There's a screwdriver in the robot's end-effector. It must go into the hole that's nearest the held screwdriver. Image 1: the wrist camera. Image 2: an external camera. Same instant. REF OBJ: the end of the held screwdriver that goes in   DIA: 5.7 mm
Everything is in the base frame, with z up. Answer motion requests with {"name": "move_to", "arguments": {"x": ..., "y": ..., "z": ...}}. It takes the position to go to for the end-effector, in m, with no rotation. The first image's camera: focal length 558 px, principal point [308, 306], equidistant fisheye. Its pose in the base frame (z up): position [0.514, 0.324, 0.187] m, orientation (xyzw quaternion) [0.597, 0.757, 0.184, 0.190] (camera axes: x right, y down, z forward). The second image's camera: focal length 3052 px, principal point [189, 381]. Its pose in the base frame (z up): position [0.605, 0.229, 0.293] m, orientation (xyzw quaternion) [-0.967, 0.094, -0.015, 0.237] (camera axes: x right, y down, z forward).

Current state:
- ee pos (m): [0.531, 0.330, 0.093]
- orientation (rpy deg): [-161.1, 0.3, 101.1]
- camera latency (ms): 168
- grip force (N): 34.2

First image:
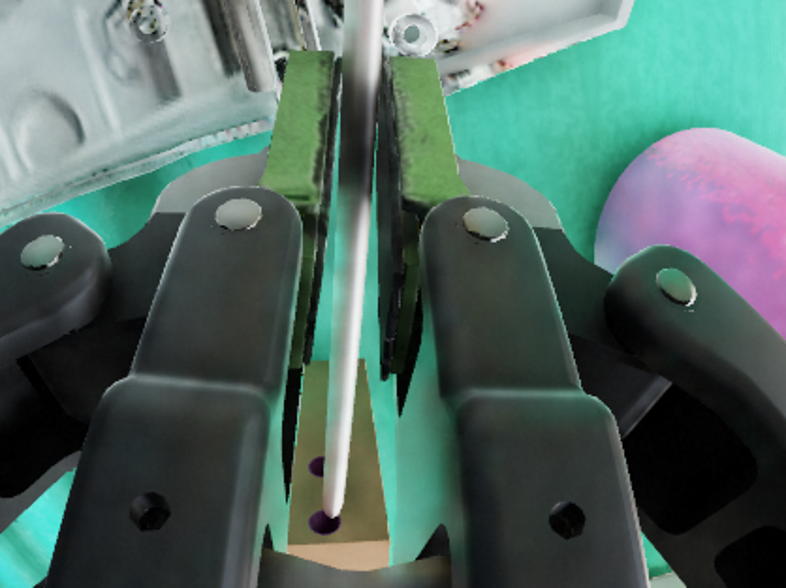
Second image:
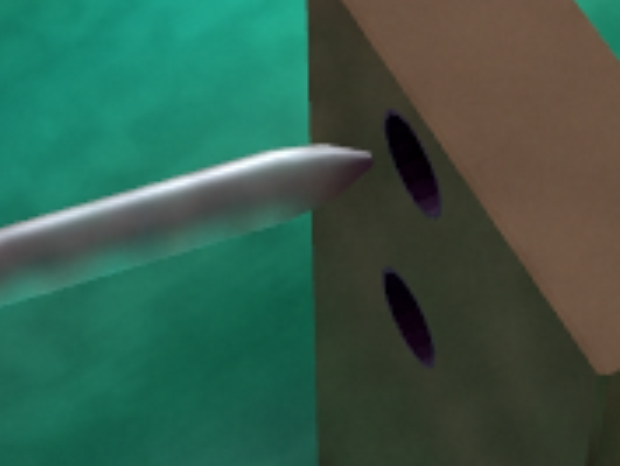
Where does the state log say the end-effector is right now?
[0.531, 0.330, 0.093]
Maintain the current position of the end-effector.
{"name": "move_to", "arguments": {"x": 0.531, "y": 0.330, "z": 0.093}}
